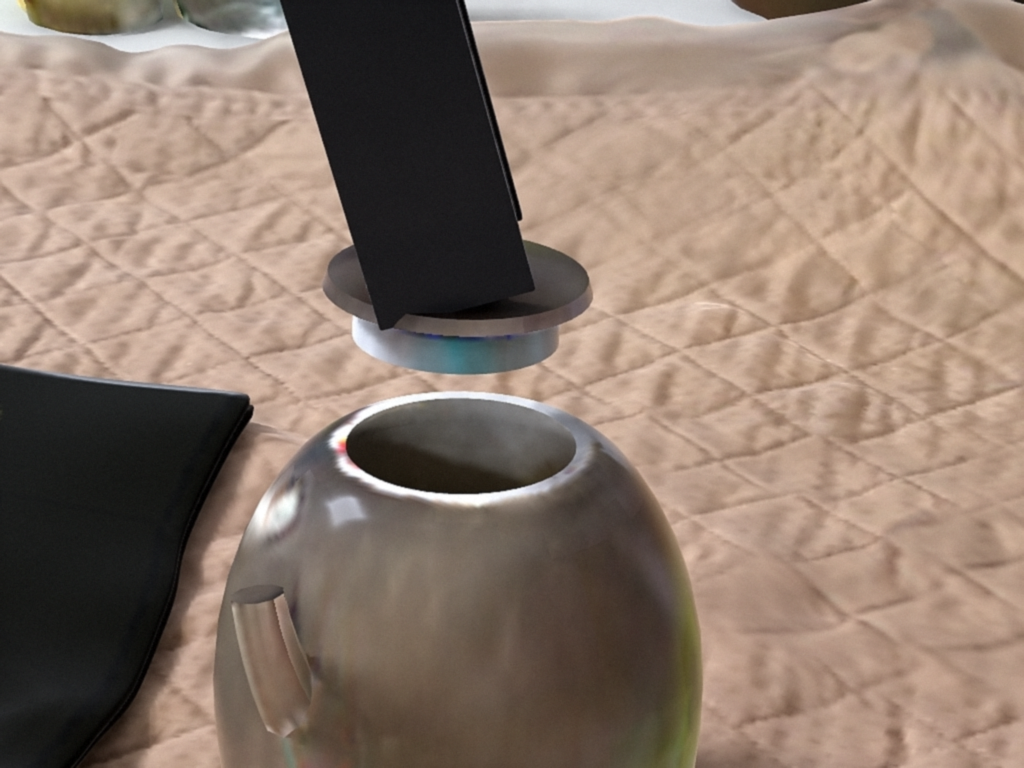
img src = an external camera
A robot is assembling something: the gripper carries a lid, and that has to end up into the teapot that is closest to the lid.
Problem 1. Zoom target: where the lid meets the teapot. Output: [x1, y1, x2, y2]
[180, 120, 640, 580]
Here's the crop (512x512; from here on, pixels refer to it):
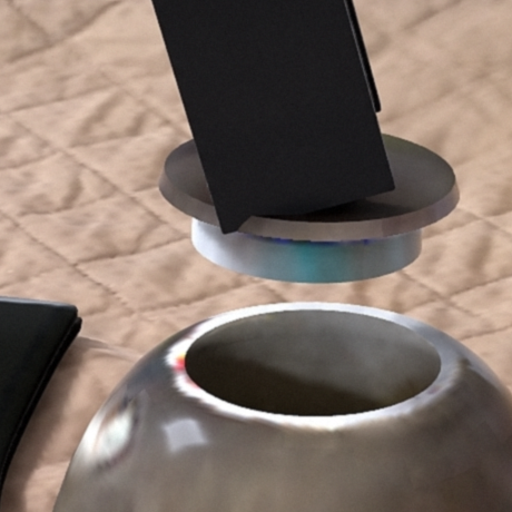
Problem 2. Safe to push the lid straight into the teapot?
Not yet. Shift the lid 4 mm toward the camera. Then push it straight in.
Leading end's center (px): (306, 240)
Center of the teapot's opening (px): (312, 361)
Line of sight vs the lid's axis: 69 deg
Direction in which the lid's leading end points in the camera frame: [-0.05, 0.93, 0.37]
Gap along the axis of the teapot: 18 mm
